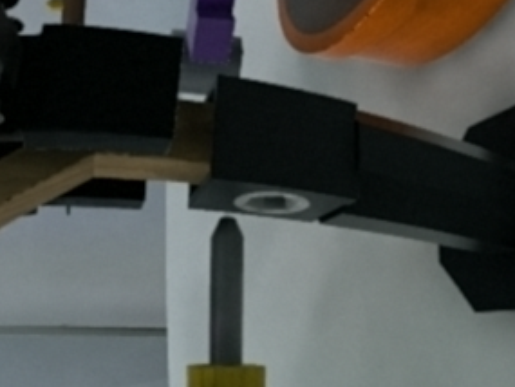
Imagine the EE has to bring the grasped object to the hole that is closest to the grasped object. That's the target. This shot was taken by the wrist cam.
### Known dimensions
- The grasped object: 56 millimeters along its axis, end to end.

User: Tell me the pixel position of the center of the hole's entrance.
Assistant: [271, 203]
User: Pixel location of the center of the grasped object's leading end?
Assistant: [227, 217]
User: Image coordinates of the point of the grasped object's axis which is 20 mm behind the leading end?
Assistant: [225, 321]
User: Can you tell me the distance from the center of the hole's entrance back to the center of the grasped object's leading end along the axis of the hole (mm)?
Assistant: 2.2
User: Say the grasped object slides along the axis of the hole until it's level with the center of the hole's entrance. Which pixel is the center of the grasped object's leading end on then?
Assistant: [228, 206]
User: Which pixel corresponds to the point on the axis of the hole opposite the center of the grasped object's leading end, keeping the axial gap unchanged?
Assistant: [271, 214]
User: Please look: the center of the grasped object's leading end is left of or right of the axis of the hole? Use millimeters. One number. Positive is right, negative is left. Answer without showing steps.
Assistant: -8.2
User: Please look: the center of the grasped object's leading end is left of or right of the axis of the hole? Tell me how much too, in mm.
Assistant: 8.2 mm left
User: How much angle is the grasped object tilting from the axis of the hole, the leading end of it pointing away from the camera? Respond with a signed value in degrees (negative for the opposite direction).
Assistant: -1
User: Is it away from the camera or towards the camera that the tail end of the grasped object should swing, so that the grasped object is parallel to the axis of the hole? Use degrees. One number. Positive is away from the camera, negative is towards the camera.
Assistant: -1
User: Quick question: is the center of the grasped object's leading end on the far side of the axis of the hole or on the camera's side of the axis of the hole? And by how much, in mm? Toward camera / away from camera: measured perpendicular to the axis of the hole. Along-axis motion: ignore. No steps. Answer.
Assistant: 3.0 mm to the far side
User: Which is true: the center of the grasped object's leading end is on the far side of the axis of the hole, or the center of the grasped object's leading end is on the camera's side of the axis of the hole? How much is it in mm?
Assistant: 3.0 mm to the far side
